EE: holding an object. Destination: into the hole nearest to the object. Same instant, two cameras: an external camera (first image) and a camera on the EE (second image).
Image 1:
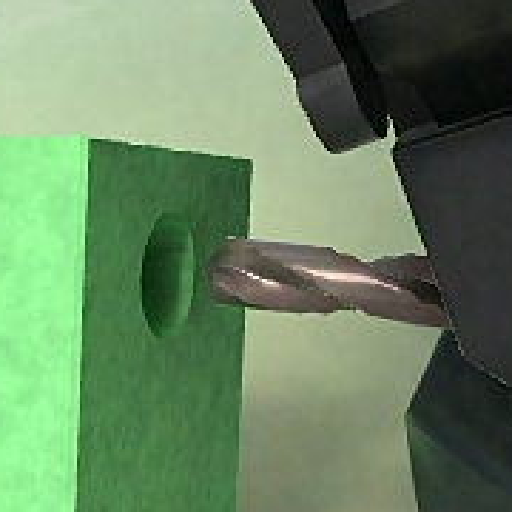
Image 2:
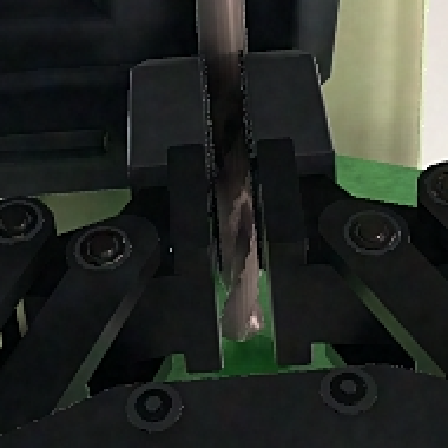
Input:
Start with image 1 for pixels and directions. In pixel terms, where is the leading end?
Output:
(201, 271)

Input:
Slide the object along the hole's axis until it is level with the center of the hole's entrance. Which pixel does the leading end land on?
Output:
(172, 269)

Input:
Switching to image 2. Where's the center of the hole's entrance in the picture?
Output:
(248, 358)

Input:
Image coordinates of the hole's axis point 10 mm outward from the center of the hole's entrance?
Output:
(252, 285)

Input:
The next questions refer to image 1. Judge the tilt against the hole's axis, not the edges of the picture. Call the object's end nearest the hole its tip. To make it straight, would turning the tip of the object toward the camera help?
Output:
No

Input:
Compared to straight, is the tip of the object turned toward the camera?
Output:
Yes

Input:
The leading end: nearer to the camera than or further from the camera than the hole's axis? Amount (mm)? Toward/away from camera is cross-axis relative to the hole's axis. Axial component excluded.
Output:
0.6 mm further

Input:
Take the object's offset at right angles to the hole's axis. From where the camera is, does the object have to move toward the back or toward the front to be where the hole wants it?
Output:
front

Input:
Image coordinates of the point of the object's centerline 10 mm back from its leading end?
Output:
(328, 281)

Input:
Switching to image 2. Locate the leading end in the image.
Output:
(243, 341)

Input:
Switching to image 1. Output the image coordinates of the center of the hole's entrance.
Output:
(168, 275)

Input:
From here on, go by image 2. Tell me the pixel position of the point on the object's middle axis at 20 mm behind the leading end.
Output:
(232, 185)

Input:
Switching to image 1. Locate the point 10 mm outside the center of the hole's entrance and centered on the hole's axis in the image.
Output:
(289, 281)

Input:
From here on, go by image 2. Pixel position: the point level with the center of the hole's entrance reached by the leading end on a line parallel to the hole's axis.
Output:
(242, 359)

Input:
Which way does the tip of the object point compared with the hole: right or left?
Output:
Right

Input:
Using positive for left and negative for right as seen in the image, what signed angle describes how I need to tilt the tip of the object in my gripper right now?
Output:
6.5°
